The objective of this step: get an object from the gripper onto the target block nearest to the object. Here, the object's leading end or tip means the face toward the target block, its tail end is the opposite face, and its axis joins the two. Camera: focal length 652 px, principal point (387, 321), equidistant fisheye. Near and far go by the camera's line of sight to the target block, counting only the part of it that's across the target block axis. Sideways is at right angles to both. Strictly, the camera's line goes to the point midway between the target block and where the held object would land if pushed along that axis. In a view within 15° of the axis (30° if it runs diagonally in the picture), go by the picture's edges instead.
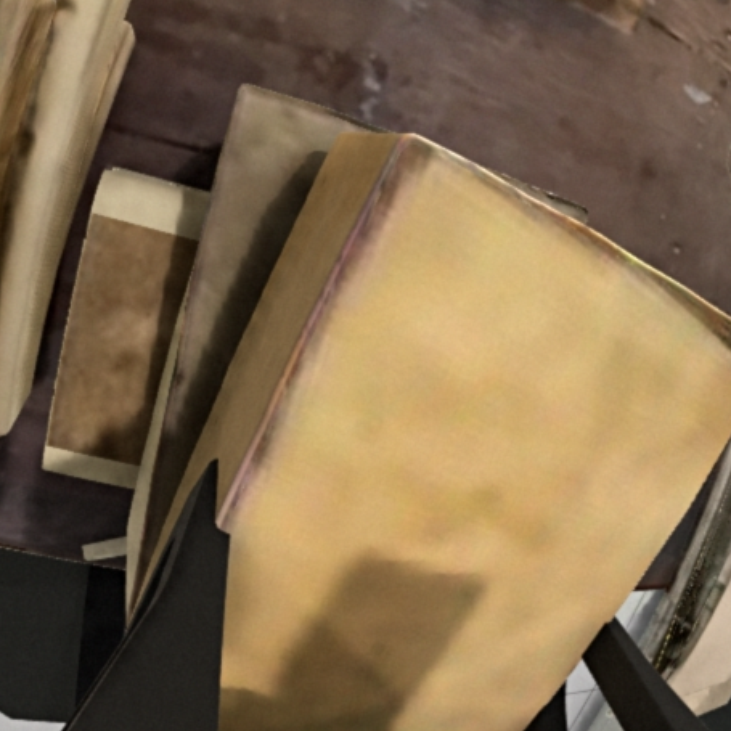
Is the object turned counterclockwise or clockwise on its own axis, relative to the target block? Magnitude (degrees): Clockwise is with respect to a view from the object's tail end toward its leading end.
Clockwise, 8°

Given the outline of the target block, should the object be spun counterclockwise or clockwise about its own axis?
Counterclockwise

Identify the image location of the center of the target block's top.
(344, 434)

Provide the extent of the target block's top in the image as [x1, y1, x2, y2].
[111, 79, 592, 659]

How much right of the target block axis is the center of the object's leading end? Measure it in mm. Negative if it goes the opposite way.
0.2

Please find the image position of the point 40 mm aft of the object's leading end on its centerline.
(422, 581)

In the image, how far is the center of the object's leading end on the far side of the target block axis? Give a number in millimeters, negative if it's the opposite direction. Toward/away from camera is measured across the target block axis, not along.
7.4

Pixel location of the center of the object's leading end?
(373, 478)

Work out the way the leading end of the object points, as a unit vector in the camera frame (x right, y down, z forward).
[-0.25, -0.28, 0.93]

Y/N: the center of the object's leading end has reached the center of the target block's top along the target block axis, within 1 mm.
No

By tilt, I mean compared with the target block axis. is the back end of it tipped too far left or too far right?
left

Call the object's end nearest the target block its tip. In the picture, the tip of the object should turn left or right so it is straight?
left

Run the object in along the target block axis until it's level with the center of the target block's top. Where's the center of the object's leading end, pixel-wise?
(358, 455)
